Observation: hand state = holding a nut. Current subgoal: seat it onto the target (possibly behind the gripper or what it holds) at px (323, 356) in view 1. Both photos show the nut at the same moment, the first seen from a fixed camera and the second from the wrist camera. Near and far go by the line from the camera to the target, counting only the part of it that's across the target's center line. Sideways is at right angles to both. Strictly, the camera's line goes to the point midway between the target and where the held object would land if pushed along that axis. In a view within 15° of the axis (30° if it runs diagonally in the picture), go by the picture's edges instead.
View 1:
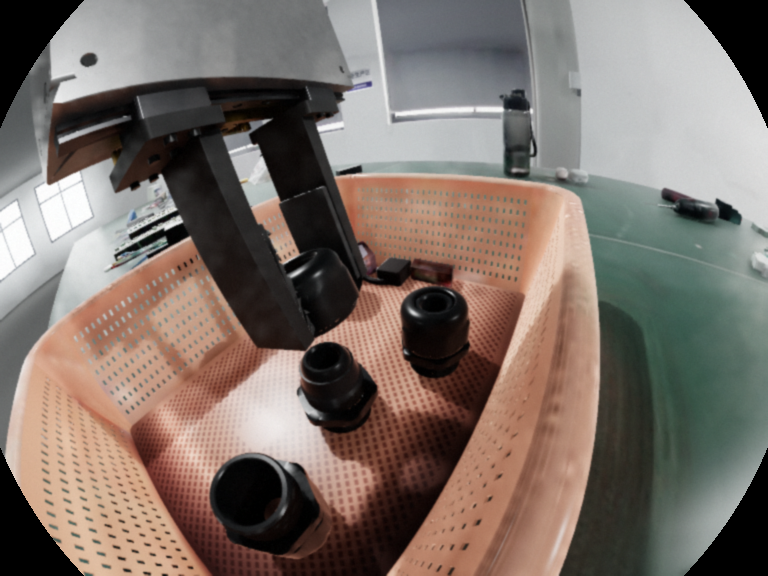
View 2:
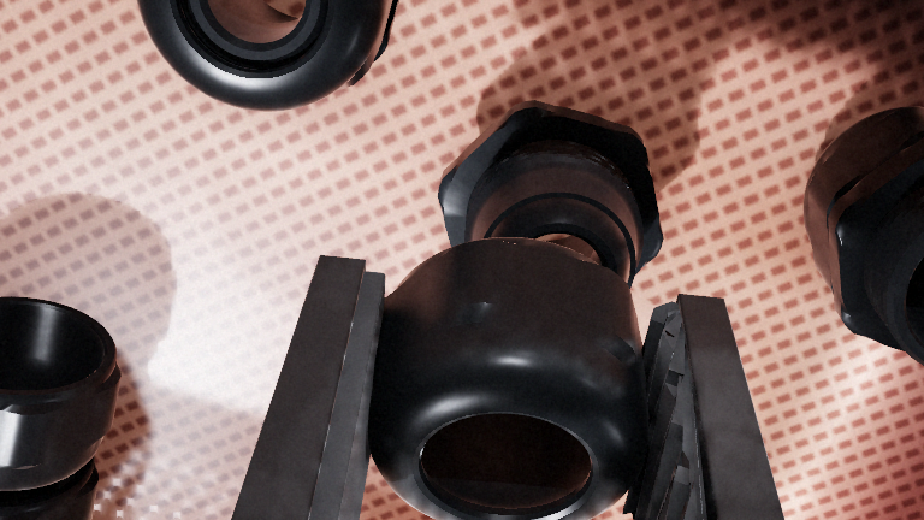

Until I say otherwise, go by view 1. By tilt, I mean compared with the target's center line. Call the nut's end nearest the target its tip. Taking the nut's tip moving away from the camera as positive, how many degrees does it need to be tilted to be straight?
11°

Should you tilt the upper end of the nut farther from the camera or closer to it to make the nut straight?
closer

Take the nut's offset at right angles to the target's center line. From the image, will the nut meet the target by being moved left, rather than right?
Yes

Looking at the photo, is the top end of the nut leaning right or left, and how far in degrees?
Left, 12°

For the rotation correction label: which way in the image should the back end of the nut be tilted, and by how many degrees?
Right, 12°

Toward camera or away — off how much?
6.5 mm away from the camera.

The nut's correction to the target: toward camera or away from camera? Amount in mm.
Toward camera, 6.5 mm.
